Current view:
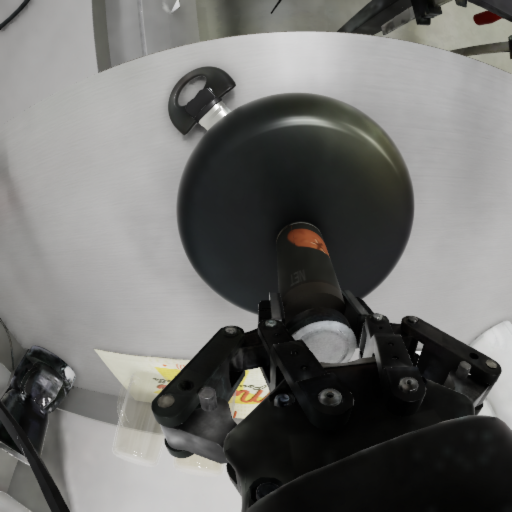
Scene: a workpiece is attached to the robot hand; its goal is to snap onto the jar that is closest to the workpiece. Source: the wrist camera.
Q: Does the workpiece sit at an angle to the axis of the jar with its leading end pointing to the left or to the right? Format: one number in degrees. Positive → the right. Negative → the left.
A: -5
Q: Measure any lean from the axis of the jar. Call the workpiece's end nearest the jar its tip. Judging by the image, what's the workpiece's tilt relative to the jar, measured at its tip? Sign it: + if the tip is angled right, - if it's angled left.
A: -5°
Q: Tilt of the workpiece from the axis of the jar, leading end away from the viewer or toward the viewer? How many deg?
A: 10° away
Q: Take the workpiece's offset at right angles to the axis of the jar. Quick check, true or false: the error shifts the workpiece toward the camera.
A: False
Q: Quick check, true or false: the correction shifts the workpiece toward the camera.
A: True
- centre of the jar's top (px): [313, 318]
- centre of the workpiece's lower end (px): [315, 337]
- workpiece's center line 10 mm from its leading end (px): [319, 348]
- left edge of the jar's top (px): [280, 324]
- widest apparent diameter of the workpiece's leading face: 71 px
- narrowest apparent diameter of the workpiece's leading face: 52 px
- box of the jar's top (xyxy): [279, 293, 346, 339]
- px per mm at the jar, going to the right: 1.7
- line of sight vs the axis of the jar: 48°
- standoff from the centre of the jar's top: 11.6 mm
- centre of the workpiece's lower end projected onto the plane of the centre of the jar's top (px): [313, 322]
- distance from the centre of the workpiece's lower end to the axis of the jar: 3.5 mm
